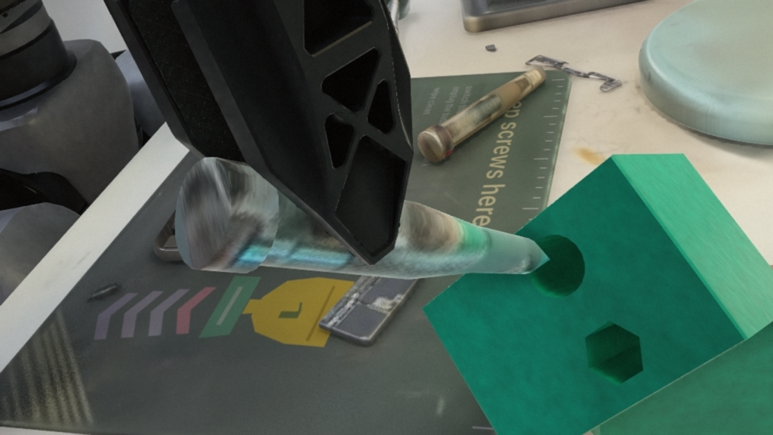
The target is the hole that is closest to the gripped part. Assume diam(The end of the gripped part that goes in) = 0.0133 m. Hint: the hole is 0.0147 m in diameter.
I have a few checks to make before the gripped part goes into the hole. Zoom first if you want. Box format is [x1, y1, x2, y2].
[360, 190, 600, 430]
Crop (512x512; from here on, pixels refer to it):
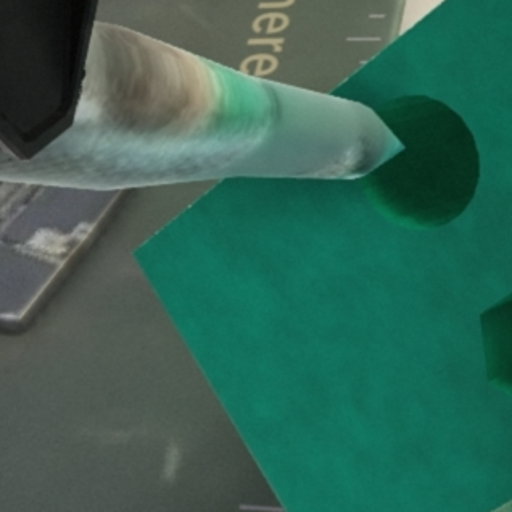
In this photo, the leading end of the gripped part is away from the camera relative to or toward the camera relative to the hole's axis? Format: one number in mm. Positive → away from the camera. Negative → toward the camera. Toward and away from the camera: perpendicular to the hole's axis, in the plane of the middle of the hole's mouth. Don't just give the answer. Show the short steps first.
Leading end at x=405, y=147, hole at x=415, y=162
Gap along the axis ≈ 2.9 mm
Pushed straight in, it lands at x=417, y=144
Its miss has a component of 6.2 px toward the camera
Scale that way ≈ 8.33 px/mm
Offset = 6.2 / 8.33 = 0.7 mm
Answer: -0.7
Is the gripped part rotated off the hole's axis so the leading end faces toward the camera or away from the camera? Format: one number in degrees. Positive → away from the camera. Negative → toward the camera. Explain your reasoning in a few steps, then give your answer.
Leading end at x=405, y=147
30 mm back along its center line: x=214, y=122
If it were straight, that would be at x=261, y=182
The difference has a component of 37.0 px away from the camera
At about 8.92 px/mm, that's 37.0 / 8.92 = 4.1 mm
Its tail end leans asin(4.1 / 30) = 8° that way, so its leading end points toward the camera
Answer: -8
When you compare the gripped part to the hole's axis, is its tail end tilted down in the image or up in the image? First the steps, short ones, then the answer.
Leading end at x=405, y=147
30 mm back along its center line: x=214, y=122
If it were straight, that would be at x=261, y=182
The difference has a component of 70.8 px up in the image
At about 10.57 px/mm, that's 70.8 / 10.57 = 6.7 mm
Its tail end leans asin(6.7 / 30) = 13° that way, so its leading end points down in the image
Answer: up
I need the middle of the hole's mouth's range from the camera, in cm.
19.2 cm
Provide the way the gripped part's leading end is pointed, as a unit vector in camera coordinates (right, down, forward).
[0.75, 0.12, 0.65]
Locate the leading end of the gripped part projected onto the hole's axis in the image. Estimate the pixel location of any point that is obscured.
x=403, y=165
